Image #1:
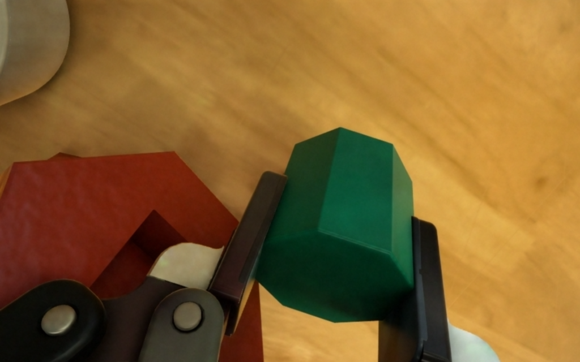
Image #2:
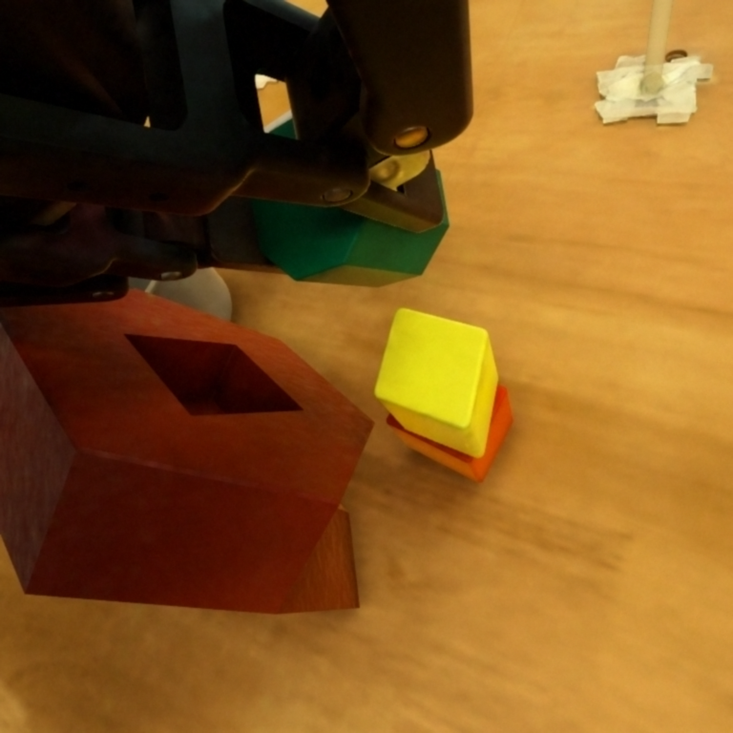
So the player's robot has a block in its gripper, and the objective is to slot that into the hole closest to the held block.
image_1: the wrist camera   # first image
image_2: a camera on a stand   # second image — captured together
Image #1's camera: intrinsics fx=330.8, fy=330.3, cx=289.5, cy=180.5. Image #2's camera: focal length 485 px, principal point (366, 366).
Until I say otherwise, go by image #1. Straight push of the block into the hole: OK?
Not yet. Tilt the block's tail end 7° toward the top of the picture, pivoting on its leading end. Twist it 5° clockwise, as seen from its tail end. Move the block 3 mm toward the bottom of the picture and 15 mm nearer to the camera. Then guide it straight in.
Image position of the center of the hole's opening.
(165, 289)
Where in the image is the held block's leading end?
(283, 236)
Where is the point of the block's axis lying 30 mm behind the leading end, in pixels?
(376, 216)
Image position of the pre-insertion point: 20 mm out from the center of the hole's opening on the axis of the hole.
(208, 274)
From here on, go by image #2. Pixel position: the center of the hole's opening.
(217, 373)
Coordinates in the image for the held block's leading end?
(322, 270)
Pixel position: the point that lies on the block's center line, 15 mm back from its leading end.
(346, 221)
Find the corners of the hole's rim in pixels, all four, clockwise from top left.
(122, 333), (235, 344), (304, 410), (191, 415)
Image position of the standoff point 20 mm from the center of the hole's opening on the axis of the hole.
(244, 312)
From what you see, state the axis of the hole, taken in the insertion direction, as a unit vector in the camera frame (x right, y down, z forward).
[-0.46, 0.84, 0.29]
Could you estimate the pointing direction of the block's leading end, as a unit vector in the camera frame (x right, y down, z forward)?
[-0.45, 0.80, 0.40]
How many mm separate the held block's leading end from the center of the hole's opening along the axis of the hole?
39 mm
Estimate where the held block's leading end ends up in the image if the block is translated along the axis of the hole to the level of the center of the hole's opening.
(267, 386)
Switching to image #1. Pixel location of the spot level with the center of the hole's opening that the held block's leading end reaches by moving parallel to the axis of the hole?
(197, 267)
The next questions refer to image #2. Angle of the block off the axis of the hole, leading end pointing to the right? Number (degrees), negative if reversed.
1
